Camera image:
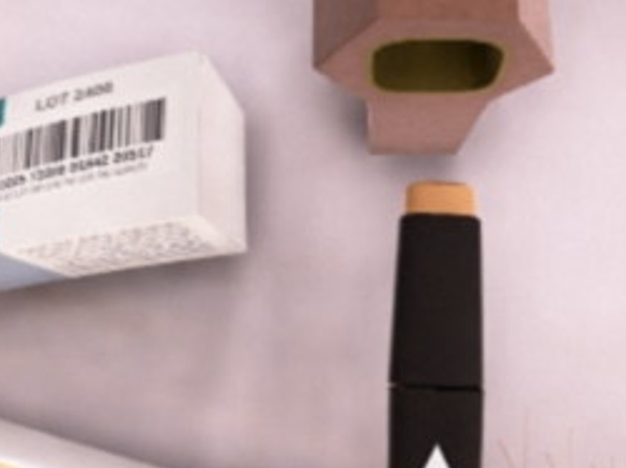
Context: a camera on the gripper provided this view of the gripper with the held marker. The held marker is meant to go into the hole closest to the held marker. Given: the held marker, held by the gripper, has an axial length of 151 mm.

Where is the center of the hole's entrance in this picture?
(436, 68)

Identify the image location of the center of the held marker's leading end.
(439, 189)

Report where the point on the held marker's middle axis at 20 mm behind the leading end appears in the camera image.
(436, 319)

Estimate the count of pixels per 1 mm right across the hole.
6.4

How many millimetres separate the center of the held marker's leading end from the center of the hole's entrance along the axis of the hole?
20.4 mm

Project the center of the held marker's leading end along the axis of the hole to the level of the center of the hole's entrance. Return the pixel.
(434, 68)

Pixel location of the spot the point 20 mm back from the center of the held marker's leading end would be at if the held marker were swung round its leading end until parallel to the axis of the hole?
(444, 319)

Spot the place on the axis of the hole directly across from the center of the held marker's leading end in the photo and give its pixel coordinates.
(441, 188)

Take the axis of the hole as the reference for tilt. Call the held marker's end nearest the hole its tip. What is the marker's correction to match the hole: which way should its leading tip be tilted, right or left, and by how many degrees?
Left, 3 degrees

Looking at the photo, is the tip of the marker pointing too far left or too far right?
It's pointing too far right.

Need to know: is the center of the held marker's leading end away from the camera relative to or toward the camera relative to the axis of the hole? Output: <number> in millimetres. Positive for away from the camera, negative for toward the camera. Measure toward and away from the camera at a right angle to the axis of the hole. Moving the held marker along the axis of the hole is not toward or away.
0.2
